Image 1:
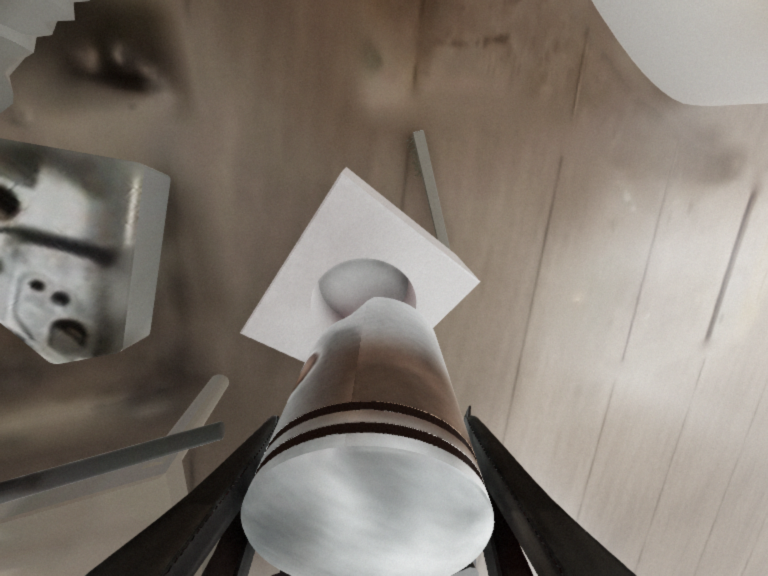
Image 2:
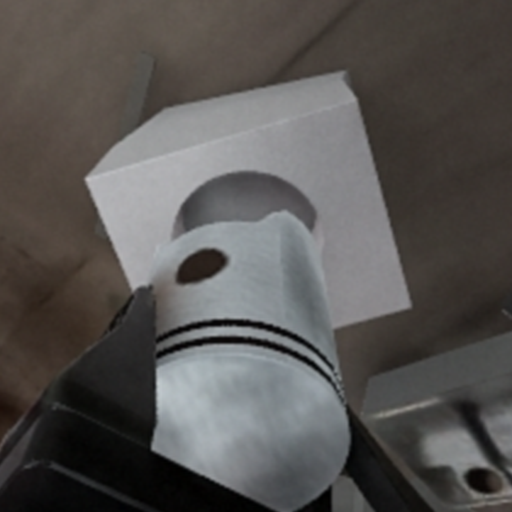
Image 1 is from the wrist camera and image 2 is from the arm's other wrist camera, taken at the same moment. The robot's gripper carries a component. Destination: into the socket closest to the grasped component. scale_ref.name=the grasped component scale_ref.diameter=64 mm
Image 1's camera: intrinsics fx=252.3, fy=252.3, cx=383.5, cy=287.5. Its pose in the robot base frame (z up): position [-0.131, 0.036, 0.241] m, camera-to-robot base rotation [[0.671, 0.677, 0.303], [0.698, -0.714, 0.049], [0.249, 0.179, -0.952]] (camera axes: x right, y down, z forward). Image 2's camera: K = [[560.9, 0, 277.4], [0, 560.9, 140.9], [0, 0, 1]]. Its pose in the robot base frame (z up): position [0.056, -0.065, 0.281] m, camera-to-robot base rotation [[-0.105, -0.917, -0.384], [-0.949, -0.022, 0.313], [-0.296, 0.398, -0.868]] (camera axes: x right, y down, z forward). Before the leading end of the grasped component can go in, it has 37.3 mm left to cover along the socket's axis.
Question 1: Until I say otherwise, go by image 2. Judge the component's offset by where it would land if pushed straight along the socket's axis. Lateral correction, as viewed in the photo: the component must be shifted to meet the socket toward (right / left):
Right
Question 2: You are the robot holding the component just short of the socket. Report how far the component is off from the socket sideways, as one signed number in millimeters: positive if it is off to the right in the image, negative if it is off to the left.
-3 mm
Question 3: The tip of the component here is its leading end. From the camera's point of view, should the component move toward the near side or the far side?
Toward the far side.
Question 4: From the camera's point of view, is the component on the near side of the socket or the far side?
The near side.
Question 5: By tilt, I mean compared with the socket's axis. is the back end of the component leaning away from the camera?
yes
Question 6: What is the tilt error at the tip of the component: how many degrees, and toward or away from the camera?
8° toward the camera
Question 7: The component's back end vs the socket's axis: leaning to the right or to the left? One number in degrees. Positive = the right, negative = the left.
1
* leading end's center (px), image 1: (376, 351)
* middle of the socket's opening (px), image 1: (364, 307)
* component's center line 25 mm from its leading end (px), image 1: (375, 387)
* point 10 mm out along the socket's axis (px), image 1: (364, 316)
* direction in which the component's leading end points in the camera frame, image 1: [0.01, -0.38, 0.92]
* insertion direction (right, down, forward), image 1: [-0.08, -0.48, 0.88]
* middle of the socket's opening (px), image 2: (247, 242)
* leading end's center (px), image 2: (238, 270)
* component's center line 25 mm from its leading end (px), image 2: (235, 315)
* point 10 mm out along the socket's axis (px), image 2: (246, 253)
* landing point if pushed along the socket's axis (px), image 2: (241, 228)
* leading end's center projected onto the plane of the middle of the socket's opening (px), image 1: (373, 312)
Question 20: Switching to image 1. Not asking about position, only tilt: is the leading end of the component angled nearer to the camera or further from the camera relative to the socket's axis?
further
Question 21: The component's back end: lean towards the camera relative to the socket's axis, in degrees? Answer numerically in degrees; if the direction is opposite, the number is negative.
6
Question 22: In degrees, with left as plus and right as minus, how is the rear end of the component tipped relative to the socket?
+5°
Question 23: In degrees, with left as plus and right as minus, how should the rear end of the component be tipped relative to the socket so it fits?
-5°
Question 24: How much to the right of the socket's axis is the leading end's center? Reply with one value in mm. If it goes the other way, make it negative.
6
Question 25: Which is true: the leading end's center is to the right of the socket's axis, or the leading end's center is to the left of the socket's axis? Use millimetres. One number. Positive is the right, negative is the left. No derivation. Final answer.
6
